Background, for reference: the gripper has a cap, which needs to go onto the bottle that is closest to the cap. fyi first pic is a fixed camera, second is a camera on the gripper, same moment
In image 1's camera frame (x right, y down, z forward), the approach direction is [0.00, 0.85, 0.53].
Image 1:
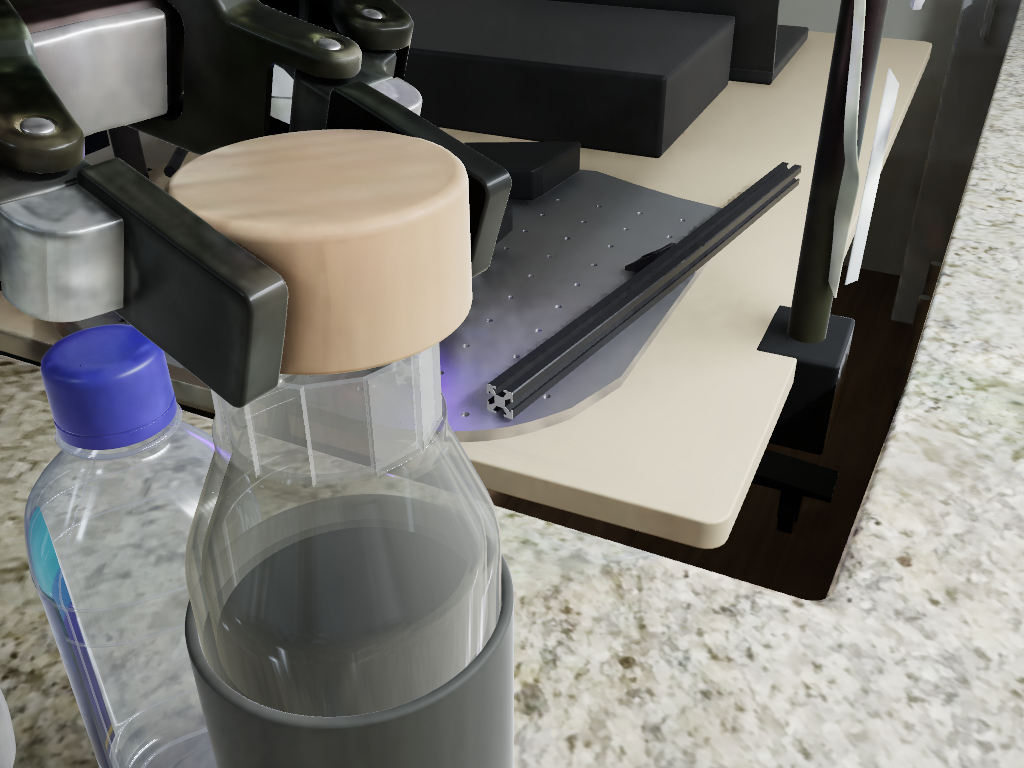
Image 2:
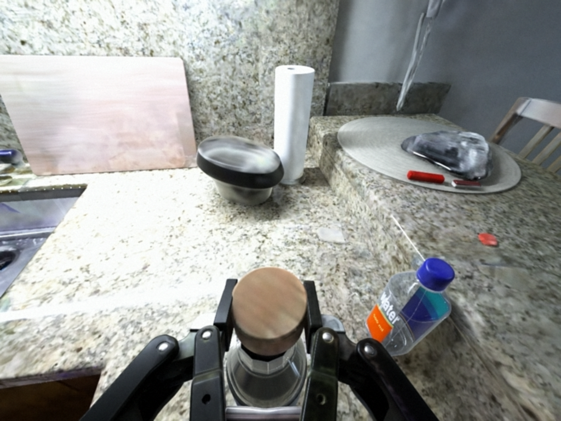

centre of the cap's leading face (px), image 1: (332, 305)
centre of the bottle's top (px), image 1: (321, 326)
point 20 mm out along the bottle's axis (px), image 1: (308, 219)
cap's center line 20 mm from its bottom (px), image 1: (319, 191)
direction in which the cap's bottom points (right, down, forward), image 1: [0.01, 0.85, 0.52]
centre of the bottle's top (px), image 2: (266, 329)
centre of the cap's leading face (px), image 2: (269, 316)
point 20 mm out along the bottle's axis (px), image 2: (265, 315)
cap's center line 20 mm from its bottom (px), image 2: (269, 301)
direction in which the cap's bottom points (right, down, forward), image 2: [-0.03, 0.75, 0.66]
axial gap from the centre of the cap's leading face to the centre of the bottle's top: 0.68 cm
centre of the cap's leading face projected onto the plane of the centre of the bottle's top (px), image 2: (269, 320)
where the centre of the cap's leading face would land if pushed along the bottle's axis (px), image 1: (336, 340)
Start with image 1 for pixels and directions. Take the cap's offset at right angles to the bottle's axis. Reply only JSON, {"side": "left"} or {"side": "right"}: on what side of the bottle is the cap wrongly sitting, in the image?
{"side": "right"}
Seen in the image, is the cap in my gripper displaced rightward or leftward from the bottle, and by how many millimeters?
Rightward, 2.3 mm
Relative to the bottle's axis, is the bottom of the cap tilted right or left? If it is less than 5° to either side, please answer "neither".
neither
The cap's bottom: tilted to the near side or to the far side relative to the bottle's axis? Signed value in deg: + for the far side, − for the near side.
-1
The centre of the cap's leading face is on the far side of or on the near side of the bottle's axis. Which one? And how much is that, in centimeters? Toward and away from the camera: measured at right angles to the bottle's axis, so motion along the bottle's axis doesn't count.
near side, 0.55 cm
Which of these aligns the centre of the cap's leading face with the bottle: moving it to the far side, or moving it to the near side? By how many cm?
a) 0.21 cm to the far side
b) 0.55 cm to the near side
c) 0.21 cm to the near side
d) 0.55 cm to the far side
d
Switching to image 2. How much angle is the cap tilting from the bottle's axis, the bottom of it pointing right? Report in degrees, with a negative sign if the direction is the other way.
0
